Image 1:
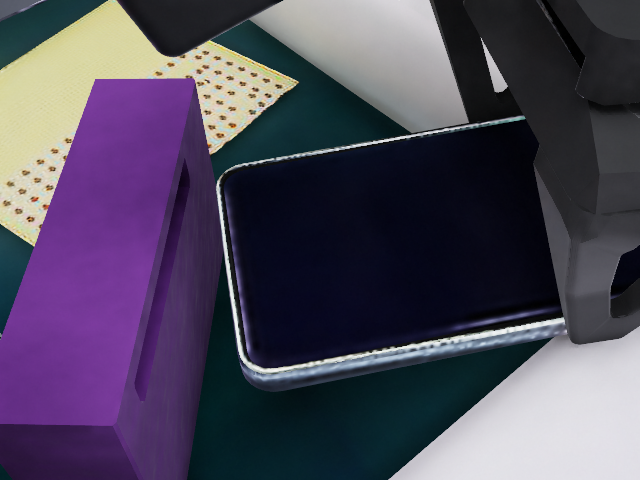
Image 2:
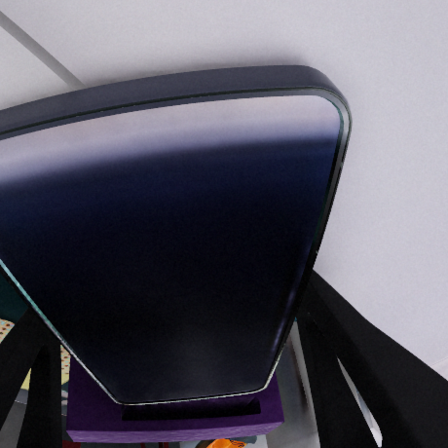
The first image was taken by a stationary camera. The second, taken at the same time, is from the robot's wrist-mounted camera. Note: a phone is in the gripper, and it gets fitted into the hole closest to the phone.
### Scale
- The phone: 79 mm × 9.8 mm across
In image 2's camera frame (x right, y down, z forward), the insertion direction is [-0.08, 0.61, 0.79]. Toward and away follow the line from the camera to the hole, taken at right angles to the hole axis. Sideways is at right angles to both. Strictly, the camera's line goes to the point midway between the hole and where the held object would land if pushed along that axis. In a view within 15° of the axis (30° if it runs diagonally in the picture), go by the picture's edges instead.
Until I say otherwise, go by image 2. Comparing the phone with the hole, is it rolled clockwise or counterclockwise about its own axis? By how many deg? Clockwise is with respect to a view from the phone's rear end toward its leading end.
0 degrees
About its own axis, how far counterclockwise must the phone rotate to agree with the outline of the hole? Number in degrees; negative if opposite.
0
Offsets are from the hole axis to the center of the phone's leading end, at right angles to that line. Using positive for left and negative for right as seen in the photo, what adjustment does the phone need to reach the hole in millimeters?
-5.3 mm
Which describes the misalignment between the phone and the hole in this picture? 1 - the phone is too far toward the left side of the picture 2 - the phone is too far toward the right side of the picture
1
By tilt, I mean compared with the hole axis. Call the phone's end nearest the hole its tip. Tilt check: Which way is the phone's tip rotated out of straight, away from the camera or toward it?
The tip is rotated 8° away from the camera.
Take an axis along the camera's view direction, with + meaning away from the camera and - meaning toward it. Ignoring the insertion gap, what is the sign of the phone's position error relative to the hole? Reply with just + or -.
+
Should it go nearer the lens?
Yes
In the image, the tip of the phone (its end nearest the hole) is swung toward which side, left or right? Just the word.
right
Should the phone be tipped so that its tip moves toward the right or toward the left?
Its tip should move toward the left.
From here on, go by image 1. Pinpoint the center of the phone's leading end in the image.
(227,272)
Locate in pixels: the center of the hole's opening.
(166,269)
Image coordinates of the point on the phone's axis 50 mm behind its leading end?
(399,240)
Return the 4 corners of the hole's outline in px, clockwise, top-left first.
(184,156), (190,182), (143,408), (133,385)
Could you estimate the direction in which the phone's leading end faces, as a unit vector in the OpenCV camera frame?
[-0.98, 0.18, -0.06]
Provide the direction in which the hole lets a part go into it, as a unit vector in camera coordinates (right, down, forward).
[-1.00, 0.00, 0.06]
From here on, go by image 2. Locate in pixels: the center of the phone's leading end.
(191,392)
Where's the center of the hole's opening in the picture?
(192,409)
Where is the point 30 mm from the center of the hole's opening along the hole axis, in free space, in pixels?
(202,392)
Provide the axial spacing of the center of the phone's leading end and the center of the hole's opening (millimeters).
16.1 mm
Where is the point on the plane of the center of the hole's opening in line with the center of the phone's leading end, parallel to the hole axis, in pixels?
(186,401)
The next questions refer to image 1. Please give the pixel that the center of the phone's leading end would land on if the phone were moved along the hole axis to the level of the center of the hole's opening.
(171,272)
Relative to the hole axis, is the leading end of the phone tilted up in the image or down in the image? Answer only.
down
